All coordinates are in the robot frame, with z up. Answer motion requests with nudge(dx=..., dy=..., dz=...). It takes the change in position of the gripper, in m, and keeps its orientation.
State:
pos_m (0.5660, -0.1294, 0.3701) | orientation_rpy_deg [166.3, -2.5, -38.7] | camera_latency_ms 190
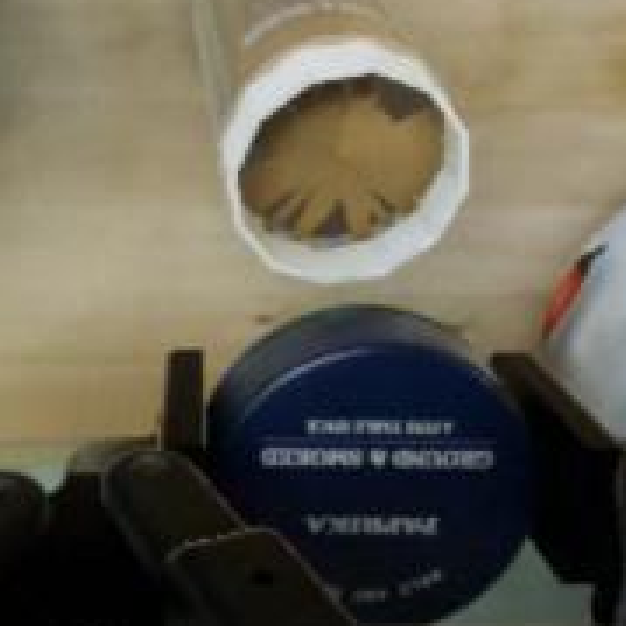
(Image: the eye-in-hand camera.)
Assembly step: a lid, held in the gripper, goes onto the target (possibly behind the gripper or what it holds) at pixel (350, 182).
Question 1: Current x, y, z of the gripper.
(0.5660, -0.1294, 0.3701)
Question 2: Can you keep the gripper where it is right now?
nudge(dx=0.0000, dy=0.0000, dz=0.0000)
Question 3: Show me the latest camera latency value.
190 ms
